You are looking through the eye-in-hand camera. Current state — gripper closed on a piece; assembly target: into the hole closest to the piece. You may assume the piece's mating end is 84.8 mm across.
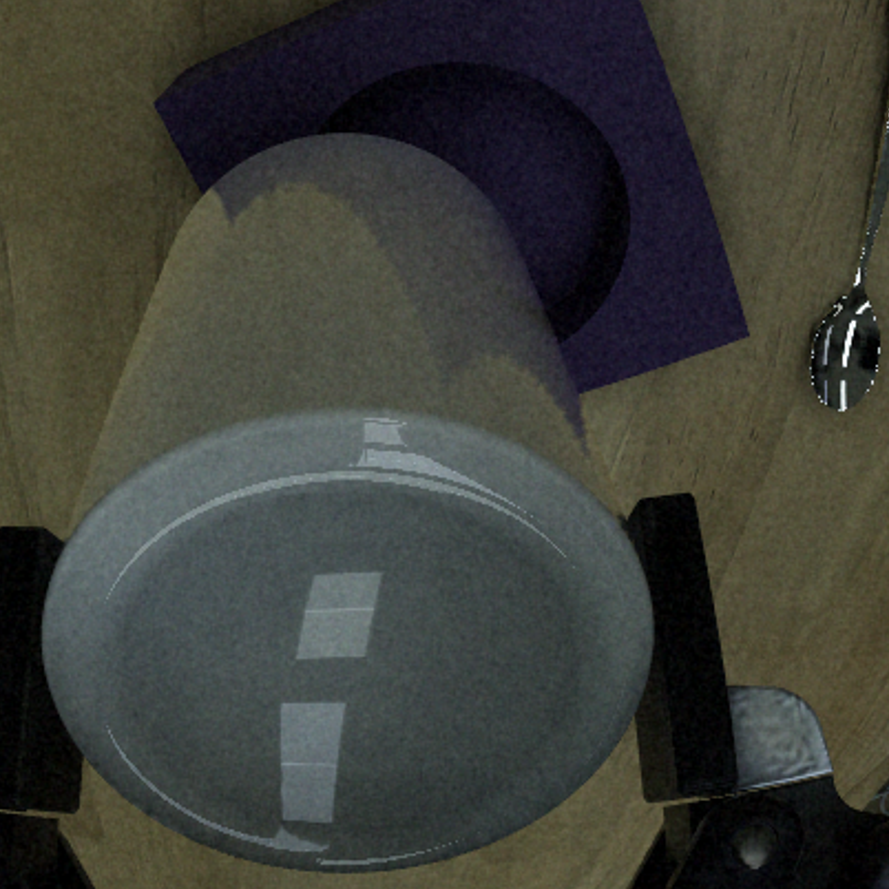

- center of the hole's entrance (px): (459, 228)
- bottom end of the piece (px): (345, 317)
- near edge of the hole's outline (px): (488, 64)
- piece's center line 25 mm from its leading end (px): (345, 357)
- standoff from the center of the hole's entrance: 32 mm
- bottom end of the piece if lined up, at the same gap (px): (455, 291)
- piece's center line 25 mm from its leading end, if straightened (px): (328, 380)
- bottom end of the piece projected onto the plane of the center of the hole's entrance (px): (361, 252)
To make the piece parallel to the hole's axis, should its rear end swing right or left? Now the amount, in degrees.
6.3° left
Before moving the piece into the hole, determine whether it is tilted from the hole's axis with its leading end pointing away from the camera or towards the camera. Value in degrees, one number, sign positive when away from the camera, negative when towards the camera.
13.6
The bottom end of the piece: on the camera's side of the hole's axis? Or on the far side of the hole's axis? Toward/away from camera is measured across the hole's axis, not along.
far side
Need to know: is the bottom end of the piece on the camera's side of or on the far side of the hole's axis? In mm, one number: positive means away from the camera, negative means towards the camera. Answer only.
11
